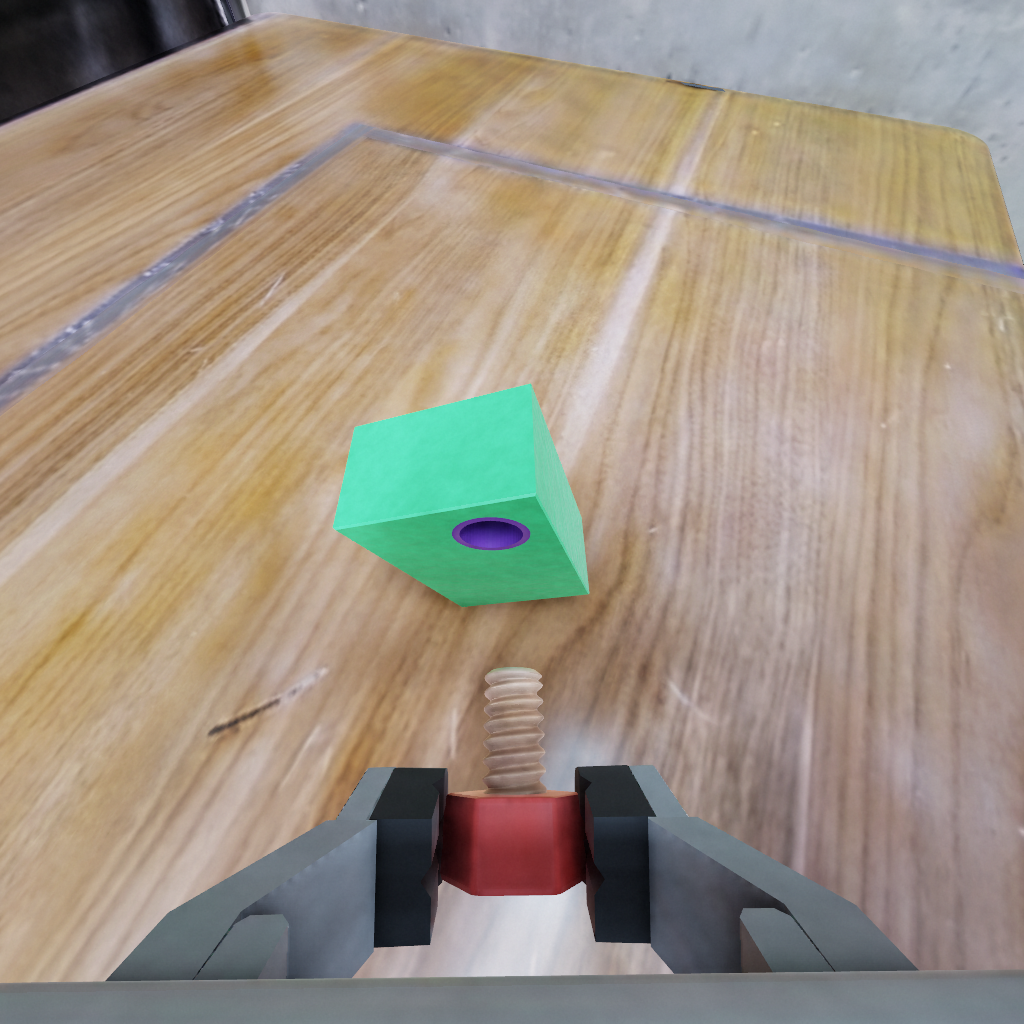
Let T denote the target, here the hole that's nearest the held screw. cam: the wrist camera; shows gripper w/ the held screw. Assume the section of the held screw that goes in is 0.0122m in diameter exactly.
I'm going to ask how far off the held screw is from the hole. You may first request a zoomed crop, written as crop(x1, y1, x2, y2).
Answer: crop(150, 330, 770, 950)
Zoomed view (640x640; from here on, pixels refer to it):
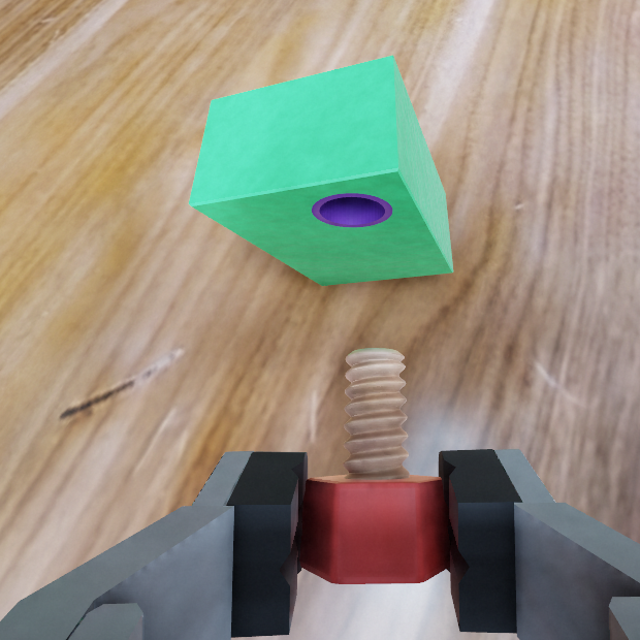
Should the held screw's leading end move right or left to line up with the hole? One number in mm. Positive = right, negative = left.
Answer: -5
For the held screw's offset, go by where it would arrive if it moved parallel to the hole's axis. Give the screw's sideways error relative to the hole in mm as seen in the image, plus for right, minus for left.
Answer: +5 mm
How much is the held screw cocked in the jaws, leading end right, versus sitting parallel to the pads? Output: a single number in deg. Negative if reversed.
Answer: 0
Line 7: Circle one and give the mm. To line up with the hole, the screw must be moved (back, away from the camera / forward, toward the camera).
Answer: Forward, toward the camera, 8 mm
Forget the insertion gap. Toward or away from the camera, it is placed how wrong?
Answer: Too far away from the camera
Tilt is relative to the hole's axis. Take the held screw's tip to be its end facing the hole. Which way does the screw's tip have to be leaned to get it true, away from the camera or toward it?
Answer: Toward
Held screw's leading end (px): [375, 352]
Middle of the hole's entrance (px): [352, 211]
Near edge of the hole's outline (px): [351, 197]
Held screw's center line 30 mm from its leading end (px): [376, 538]
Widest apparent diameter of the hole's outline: 66 px
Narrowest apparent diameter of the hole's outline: 28 px
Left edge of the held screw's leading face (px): [345, 352]
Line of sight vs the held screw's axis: 80 degrees
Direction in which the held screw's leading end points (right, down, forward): [0.00, -0.85, 0.53]
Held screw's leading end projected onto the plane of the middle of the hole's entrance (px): [373, 225]
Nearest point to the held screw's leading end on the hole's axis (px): [350, 347]
